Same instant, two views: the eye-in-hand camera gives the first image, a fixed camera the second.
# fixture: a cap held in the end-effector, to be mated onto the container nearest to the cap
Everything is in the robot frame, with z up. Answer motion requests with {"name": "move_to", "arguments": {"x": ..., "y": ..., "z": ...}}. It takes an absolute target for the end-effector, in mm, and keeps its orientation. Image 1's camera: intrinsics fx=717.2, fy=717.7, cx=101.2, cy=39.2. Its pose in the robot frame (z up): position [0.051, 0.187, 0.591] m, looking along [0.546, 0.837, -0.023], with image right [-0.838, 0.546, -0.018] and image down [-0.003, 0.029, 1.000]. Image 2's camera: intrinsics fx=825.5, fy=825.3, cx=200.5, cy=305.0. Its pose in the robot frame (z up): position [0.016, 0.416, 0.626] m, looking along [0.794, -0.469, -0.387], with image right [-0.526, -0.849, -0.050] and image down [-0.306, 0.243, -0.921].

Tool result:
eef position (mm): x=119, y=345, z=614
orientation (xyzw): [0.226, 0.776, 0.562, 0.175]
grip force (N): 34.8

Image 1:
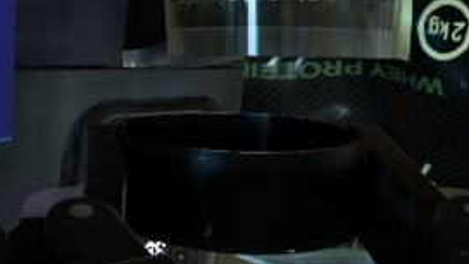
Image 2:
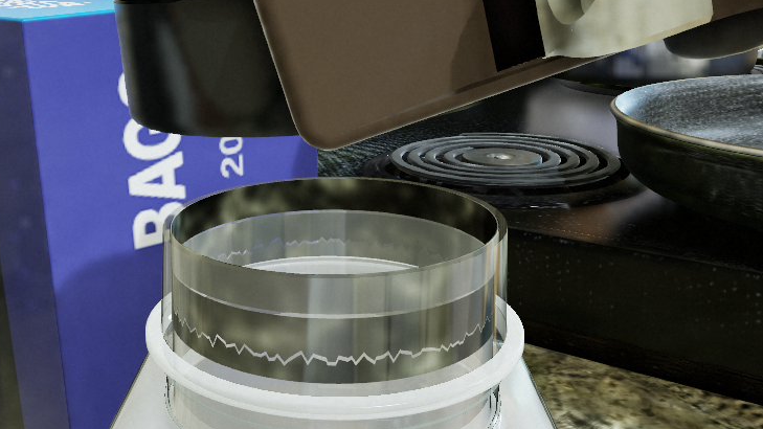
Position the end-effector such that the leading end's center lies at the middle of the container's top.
{"name": "move_to", "arguments": {"x": 111, "y": 349, "z": 598}}
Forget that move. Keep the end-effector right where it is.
{"name": "move_to", "arguments": {"x": 119, "y": 345, "z": 614}}
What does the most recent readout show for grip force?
34.8 N
